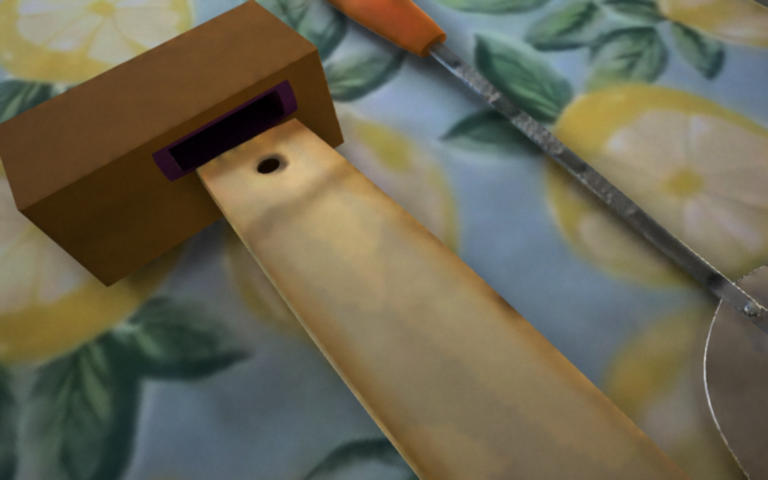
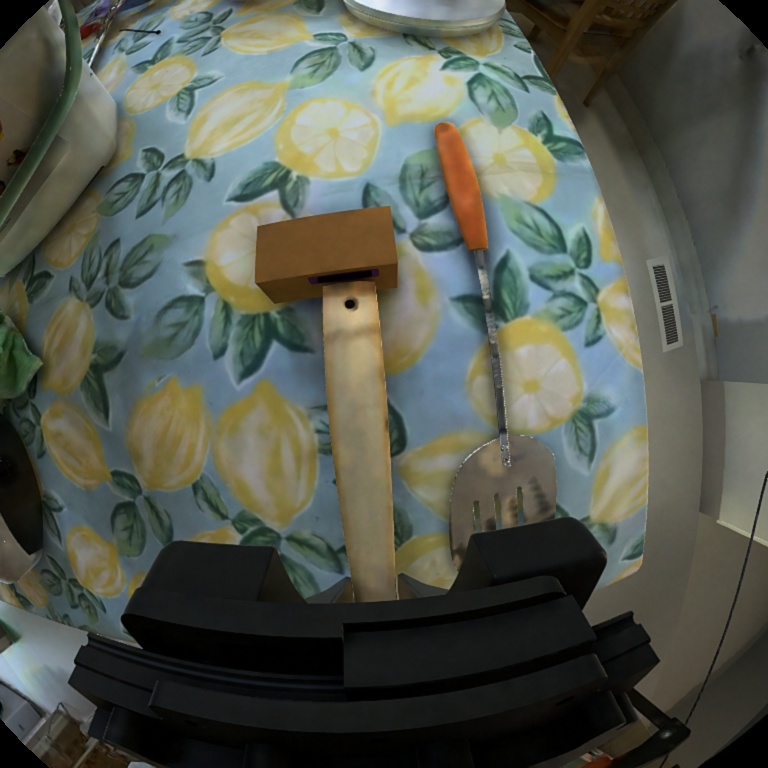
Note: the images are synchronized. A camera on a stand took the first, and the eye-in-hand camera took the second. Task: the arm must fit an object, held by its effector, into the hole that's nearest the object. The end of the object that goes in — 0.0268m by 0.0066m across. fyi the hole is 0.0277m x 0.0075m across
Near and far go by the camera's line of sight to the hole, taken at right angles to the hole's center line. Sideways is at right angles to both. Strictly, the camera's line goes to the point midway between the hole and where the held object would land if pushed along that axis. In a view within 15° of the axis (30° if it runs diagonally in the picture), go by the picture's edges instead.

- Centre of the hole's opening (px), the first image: (230, 131)
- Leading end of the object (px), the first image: (246, 151)
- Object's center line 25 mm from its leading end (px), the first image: (297, 204)
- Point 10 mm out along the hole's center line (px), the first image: (249, 153)
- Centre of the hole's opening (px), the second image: (343, 276)
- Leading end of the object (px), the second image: (347, 284)
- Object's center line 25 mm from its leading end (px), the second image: (351, 329)
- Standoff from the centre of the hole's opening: 1.3 mm
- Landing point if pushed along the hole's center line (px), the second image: (347, 281)
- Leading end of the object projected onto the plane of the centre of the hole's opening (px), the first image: (244, 148)

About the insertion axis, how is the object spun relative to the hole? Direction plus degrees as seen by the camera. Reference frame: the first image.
CW 3°

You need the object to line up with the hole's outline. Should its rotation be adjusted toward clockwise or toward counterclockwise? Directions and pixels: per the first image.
It should be adjusted toward counterclockwise.

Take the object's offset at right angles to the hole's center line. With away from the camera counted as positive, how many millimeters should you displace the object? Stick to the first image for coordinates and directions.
-6.2 mm

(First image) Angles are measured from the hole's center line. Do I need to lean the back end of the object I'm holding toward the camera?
No.
